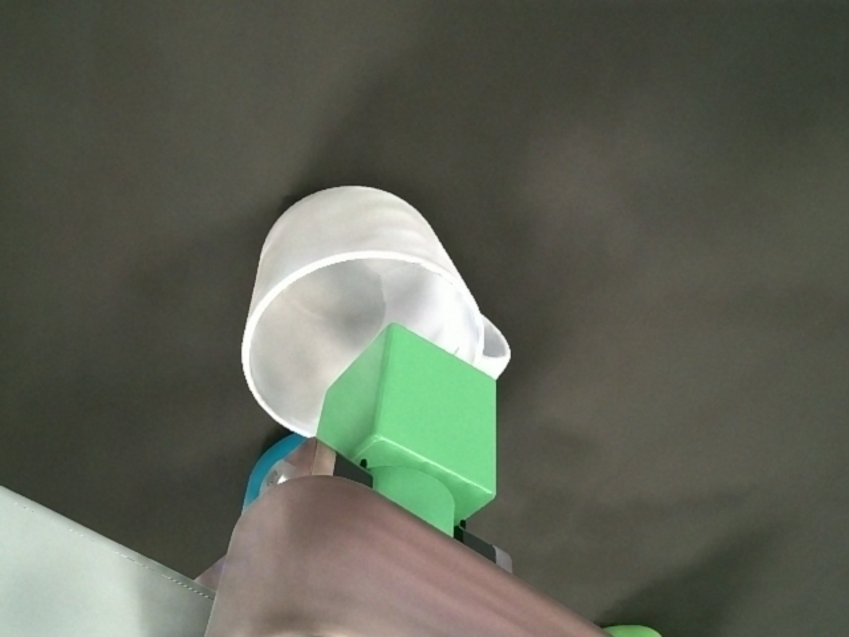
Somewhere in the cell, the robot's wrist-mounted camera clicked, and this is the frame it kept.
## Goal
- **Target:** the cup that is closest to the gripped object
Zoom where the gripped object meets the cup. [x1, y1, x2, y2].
[110, 80, 620, 590]
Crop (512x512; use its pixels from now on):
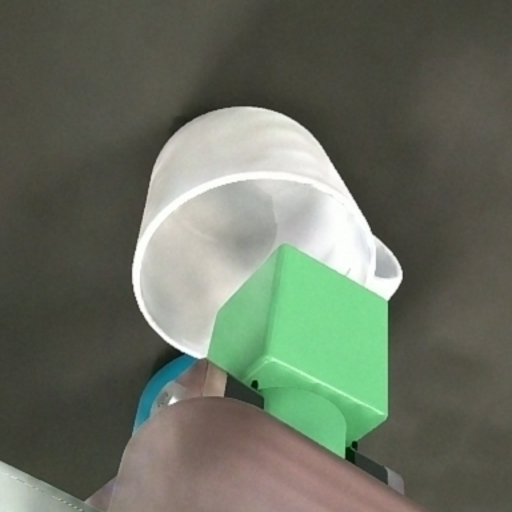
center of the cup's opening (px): (257,276)
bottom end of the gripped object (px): (301,305)
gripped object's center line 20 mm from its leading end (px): (293,368)
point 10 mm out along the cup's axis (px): (261,300)
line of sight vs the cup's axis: 37°
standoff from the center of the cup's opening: 14 mm
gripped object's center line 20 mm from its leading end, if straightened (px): (314,361)
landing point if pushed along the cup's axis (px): (293,272)
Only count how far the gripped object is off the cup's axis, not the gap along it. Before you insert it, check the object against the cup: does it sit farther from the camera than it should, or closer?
Farther
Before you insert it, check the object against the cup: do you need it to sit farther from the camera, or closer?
Closer
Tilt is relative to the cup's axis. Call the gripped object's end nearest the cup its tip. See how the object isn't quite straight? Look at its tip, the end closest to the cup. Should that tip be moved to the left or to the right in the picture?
Left
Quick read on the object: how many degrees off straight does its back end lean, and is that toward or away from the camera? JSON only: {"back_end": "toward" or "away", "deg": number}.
{"back_end": "away", "deg": 5}
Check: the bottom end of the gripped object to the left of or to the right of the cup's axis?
right
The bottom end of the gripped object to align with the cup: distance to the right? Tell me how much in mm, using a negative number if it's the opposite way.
-9
